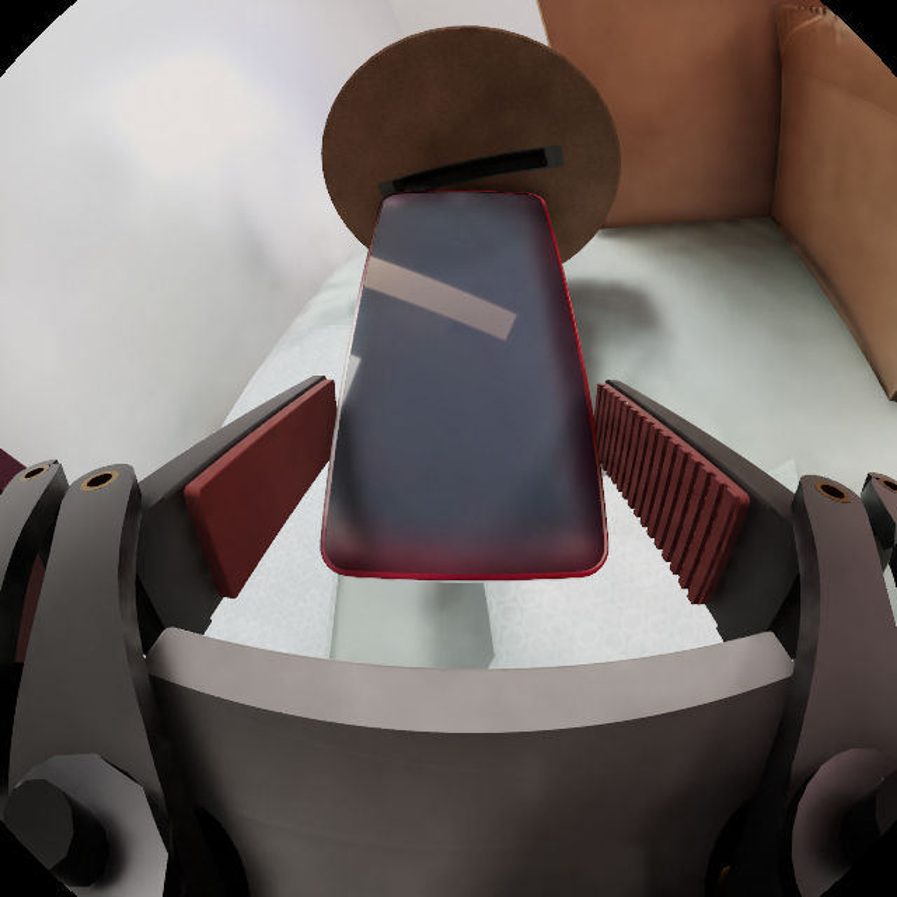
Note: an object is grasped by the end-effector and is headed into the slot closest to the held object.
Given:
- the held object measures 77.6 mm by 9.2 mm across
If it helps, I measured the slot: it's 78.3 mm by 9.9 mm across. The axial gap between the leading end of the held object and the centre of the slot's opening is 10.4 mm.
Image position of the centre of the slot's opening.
(468,170)
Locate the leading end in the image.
(462,197)
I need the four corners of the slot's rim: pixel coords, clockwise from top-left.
(391,181), (545,148), (548,166), (398,197)
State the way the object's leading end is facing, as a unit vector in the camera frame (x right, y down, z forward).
[0.02, -0.92, 0.39]
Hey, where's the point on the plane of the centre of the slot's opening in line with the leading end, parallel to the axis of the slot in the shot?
(464,190)
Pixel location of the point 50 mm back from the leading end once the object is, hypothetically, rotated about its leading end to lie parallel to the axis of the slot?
(452,245)
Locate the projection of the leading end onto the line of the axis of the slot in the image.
(466,177)
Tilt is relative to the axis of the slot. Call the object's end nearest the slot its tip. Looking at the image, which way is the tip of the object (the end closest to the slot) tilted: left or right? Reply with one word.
left
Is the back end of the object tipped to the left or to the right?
right
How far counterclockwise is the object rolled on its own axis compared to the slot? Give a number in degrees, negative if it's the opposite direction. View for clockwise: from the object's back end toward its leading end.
-16
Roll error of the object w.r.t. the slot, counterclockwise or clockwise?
Clockwise
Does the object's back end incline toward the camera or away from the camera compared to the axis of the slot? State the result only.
Away
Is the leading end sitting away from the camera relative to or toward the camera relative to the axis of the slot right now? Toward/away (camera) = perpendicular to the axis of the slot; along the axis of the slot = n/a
Away
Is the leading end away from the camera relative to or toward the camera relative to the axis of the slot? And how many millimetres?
Away, 11.2 mm
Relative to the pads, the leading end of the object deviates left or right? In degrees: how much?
Left, 1°
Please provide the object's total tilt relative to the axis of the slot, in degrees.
10°
